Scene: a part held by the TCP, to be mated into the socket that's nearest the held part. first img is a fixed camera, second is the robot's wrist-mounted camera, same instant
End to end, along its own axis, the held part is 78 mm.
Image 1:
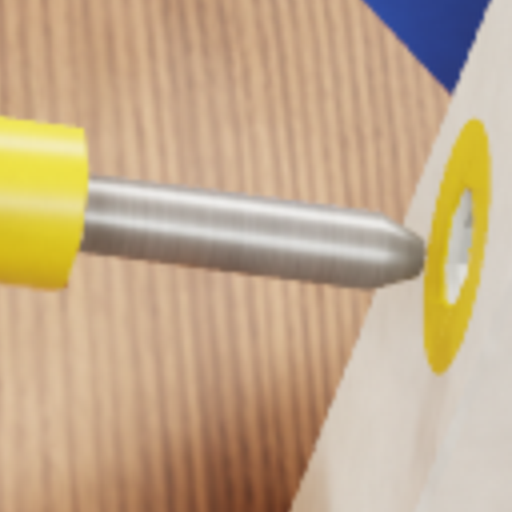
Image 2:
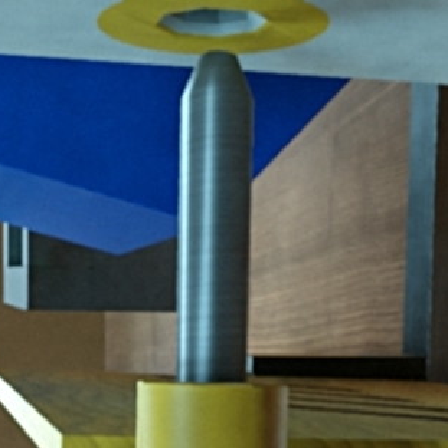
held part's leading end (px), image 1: (421, 257)
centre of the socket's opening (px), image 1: (456, 246)
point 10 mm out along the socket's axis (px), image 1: (359, 232)
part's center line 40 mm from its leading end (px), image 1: (31, 206)
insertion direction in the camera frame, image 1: [0.98, 0.14, 0.14]
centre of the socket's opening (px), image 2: (212, 25)
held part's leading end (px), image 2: (218, 54)
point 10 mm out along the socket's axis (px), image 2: (211, 116)
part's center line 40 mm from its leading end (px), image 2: (210, 415)
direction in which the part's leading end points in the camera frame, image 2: [0.02, -1.00, -0.06]
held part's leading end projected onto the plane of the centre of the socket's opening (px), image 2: (219, 20)
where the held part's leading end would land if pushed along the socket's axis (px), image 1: (457, 262)
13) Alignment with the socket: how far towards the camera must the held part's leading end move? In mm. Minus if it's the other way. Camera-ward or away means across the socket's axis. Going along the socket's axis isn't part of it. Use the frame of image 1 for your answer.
-1.3
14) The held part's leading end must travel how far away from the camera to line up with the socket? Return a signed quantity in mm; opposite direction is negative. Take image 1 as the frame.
1.3
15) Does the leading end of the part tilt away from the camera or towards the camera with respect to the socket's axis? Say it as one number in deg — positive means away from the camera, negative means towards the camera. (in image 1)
2
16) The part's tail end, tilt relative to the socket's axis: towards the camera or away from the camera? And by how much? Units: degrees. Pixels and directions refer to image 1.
towards, 2°
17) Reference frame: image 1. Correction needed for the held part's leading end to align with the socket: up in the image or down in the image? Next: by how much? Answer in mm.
up, 1.7 mm
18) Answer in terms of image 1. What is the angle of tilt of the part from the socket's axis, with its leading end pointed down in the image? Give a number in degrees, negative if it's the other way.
-1
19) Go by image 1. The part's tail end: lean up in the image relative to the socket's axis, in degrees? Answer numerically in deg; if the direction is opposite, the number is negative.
-1
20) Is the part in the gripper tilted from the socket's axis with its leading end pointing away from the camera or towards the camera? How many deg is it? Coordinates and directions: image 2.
away, 2°
